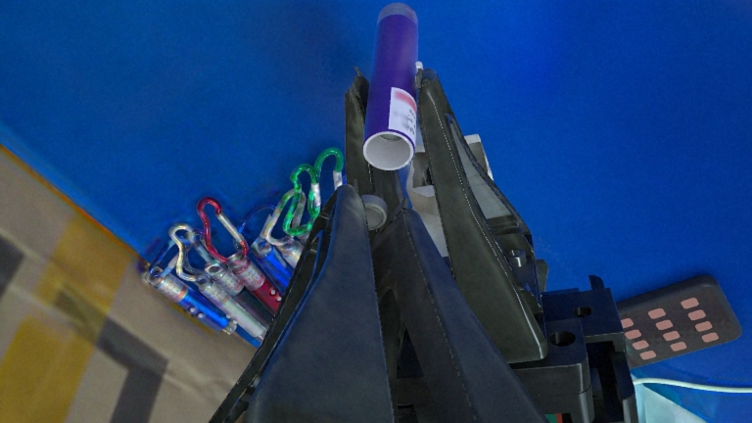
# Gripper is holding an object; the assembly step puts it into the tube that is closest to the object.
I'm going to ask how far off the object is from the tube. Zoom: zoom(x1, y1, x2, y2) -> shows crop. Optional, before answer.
zoom(300, 140, 430, 270)
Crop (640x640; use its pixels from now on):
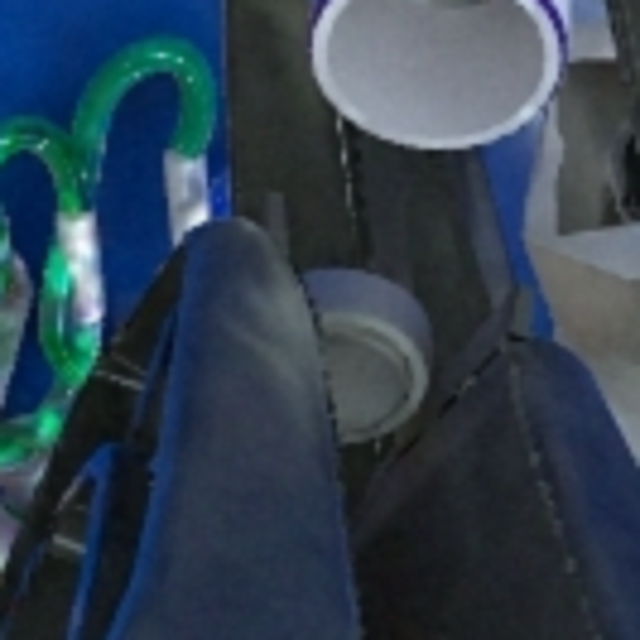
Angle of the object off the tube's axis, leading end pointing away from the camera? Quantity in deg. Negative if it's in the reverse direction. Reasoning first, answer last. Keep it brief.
If it were straight, the object would be seen about 45° from end-on
It's seen about 42° from end-on
Its tail end leans 45 - 42 = 3° nearer to the camera, so its leading end points further from the camera
So: 3
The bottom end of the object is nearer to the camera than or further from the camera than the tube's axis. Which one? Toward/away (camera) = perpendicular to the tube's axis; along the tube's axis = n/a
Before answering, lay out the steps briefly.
Leading end at x=336, y=335, tube at x=436, y=54
Gap along the axis ≈ 16.7 mm
Pushed straight in, it lands at x=354, y=97
Its miss has a component of 47.8 px further from the camera
Scale that way ≈ 15.44 px/mm
Offset = 47.8 / 15.44 = 3.1 mm
So: Further
